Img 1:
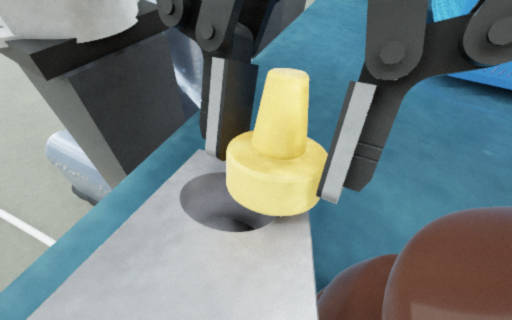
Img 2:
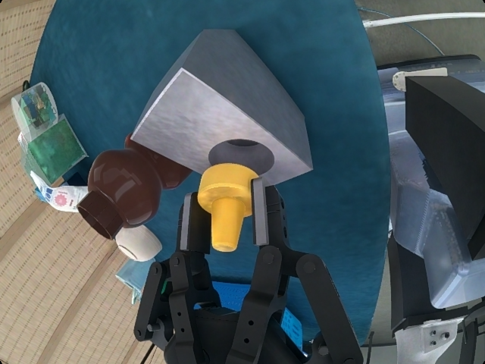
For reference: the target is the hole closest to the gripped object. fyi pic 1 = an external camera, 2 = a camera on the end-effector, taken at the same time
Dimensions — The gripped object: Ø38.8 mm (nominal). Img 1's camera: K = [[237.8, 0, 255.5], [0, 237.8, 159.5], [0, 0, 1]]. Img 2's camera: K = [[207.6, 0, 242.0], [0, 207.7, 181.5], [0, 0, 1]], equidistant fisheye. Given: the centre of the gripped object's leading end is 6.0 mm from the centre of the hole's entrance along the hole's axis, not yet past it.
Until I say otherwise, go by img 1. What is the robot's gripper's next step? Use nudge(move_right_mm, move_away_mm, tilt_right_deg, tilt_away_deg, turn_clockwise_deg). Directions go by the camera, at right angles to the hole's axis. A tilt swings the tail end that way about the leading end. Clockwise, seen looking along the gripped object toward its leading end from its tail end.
nudge(-16.0, -5.8, 5, 6, 0)
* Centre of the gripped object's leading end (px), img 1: (273, 184)
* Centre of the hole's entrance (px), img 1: (230, 196)
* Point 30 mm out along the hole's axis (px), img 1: (242, 126)
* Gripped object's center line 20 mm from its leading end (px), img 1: (279, 141)
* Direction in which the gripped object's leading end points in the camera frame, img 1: [-0.07, 0.86, 0.51]
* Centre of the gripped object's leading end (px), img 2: (231, 182)
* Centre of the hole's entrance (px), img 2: (241, 160)
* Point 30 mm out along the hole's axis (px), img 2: (238, 207)
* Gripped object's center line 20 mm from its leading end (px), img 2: (228, 208)
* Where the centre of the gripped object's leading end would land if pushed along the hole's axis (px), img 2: (231, 174)
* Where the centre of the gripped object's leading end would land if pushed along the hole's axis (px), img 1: (270, 196)
